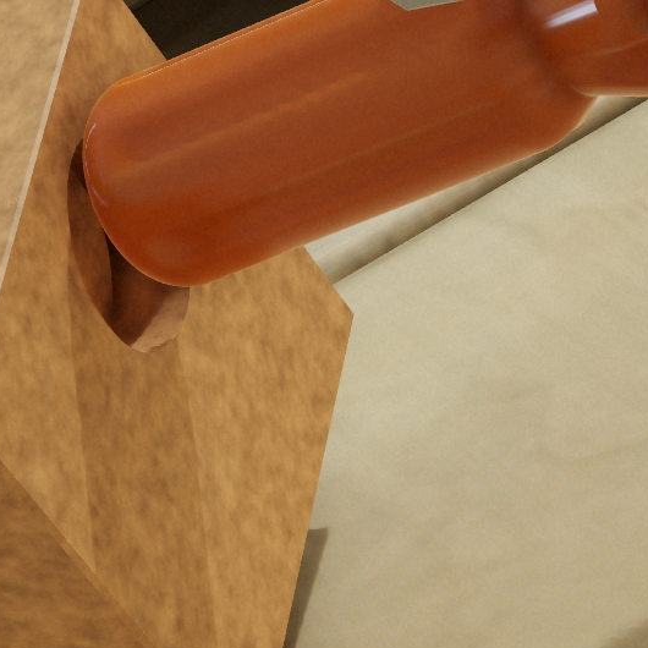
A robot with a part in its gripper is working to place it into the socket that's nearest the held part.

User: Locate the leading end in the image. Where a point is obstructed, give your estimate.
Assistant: [136, 192]
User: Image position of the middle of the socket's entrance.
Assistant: [129, 237]
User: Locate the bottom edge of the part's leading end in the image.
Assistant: [170, 285]
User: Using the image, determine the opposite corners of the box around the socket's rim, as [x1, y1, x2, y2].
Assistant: [67, 123, 189, 352]
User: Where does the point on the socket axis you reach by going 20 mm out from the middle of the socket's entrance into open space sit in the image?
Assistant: [254, 207]
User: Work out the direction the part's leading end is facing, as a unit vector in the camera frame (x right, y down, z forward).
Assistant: [-0.77, 0.30, 0.56]
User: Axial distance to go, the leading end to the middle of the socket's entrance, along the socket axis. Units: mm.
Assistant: 4.2 mm
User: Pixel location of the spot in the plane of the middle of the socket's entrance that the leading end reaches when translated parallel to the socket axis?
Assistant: [111, 198]
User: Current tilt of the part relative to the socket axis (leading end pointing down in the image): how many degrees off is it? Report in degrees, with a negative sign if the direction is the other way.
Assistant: 7
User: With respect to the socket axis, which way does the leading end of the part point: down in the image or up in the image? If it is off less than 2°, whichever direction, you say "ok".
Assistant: down
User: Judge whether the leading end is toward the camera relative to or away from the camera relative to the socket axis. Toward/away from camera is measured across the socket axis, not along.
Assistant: toward
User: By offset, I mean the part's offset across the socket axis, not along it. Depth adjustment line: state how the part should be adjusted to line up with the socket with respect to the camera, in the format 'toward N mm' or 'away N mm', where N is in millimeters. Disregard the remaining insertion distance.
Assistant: away 2.5 mm
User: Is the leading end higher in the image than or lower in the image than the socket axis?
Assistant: higher
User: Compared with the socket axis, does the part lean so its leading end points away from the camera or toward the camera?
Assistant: away
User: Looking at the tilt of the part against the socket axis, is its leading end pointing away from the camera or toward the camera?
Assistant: away
